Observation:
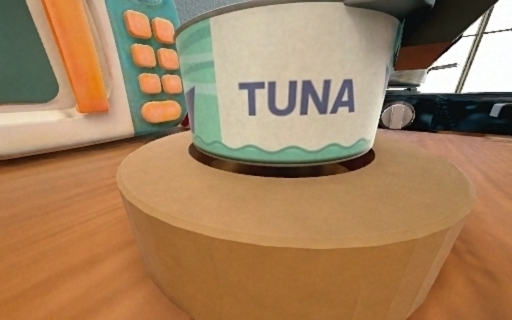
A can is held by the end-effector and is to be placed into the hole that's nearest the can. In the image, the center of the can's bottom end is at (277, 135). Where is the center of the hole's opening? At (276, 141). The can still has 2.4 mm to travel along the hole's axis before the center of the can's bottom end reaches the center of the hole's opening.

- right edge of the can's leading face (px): (363, 135)
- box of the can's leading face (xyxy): [194, 121, 371, 169]
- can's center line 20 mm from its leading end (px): (278, 81)
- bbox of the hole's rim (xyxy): [188, 127, 374, 177]
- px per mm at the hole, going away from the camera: 0.6
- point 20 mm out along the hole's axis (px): (278, 89)
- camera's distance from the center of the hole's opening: 7.2 cm
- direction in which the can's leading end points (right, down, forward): [0.04, 0.92, 0.38]
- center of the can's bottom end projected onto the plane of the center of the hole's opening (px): (277, 141)
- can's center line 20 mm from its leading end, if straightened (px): (279, 82)

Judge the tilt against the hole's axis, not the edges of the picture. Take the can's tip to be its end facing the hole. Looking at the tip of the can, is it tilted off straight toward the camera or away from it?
Away

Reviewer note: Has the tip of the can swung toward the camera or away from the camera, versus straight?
The tip has swung 2° away from the camera.

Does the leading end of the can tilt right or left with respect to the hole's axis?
right

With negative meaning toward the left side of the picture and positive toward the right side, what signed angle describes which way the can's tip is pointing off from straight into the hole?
+2°
